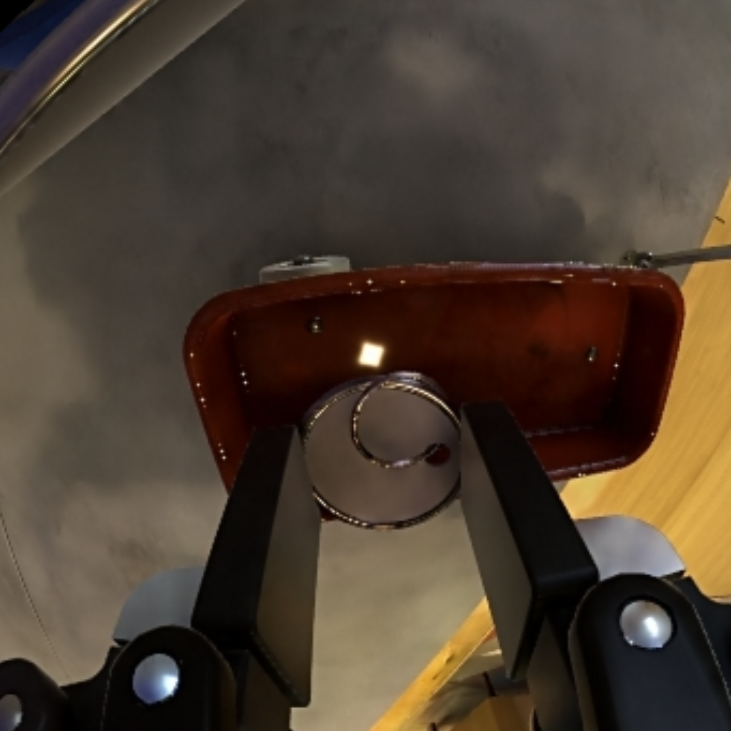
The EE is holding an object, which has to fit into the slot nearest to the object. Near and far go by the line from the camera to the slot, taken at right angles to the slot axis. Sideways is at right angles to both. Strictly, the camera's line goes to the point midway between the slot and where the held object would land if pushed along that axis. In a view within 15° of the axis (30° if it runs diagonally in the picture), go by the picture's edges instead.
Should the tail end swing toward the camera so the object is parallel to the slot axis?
no
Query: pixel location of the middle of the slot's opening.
(475, 398)
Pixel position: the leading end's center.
(388, 453)
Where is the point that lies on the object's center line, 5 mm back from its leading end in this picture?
(389, 470)
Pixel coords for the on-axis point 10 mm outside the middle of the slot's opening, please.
(494, 424)
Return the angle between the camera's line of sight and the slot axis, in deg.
32.5 degrees
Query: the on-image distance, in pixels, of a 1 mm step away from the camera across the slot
4.6
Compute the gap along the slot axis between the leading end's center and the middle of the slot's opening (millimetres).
6 mm
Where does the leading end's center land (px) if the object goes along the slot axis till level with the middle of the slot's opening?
(383, 434)
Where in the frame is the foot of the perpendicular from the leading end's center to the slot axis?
(487, 414)
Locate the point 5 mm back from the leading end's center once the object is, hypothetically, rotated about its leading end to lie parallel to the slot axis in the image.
(392, 470)
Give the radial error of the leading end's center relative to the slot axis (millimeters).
18 mm
